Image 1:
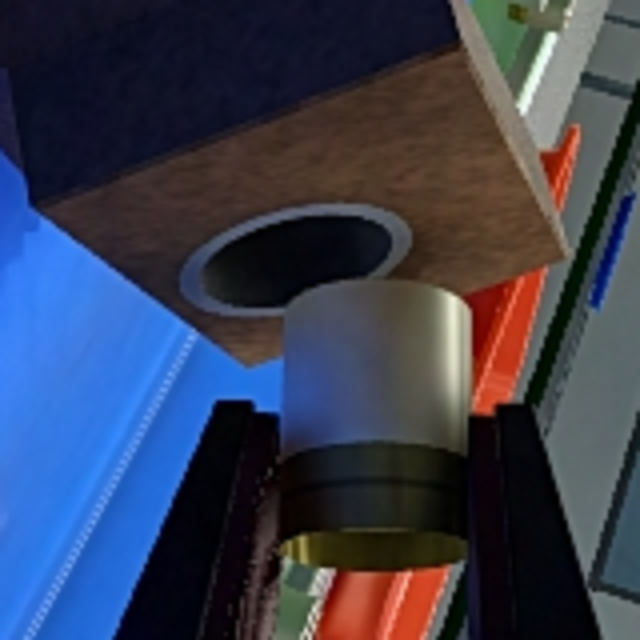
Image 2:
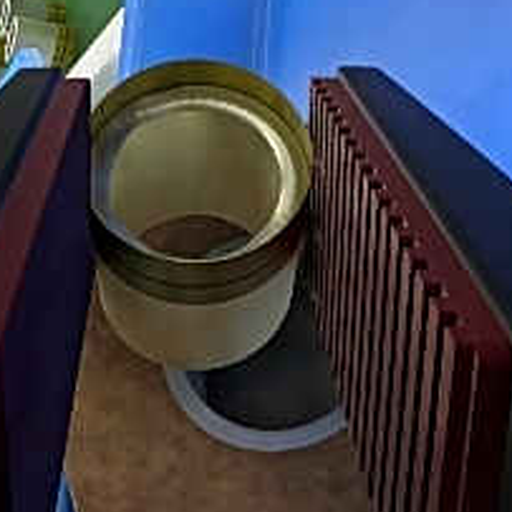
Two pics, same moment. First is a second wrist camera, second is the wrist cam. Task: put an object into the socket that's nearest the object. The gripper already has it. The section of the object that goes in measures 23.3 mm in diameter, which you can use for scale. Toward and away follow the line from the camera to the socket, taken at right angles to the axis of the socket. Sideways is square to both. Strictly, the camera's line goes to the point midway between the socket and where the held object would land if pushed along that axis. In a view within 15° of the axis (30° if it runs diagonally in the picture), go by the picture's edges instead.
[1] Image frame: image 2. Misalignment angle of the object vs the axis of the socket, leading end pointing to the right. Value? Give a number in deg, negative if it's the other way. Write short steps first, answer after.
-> Leading end at x=195, y=280
30 mm back along its center line: x=195, y=155
If it were straight, that would be at x=125, y=164
The difference has a component of 64.9 px to the right
At about 10.22 px/mm, that's 64.9 / 10.22 = 6.4 mm
Its rear end leans asin(6.4 / 30) = 12° that way, so its leading end points to the left
Answer: -12
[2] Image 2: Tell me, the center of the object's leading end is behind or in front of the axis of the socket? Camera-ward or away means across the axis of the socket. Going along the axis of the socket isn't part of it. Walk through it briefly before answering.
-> Image 2: leading end at x=195, y=280, socket at x=276, y=335
Image 1: leading end at x=377, y=313, socket at x=296, y=263
Let g be the gap along the axis, d the offset away from image 2's camera, and s the offset to the right in image 2
s ≈ -5.3 mm
In image 2 it looks 10.2 mm out along the axis: 0.38 g + 0.92 d + 0.04 s = 10.2
In image 1 it looks 8.3 mm out along the axis: 0.9 g + 0.39 d + 0.17 s = 8.3
Solving: g = 6.5 mm, d = 8.6 mm
Answer: Behind
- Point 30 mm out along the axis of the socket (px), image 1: x=350, y=494
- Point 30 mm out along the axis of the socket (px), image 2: x=225, y=233
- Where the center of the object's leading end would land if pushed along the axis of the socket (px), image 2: x=207, y=299
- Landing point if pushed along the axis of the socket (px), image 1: x=365, y=267
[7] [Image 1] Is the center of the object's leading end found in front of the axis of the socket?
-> No
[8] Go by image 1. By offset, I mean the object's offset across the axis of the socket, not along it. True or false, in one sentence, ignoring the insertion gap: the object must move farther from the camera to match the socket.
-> False, it must not move farther from the camera.
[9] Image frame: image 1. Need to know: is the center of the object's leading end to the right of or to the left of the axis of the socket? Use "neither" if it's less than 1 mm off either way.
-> Right
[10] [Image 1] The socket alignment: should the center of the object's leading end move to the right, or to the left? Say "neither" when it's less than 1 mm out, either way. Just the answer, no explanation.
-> Left
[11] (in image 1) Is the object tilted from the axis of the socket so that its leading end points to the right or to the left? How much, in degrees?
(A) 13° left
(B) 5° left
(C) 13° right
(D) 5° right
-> C
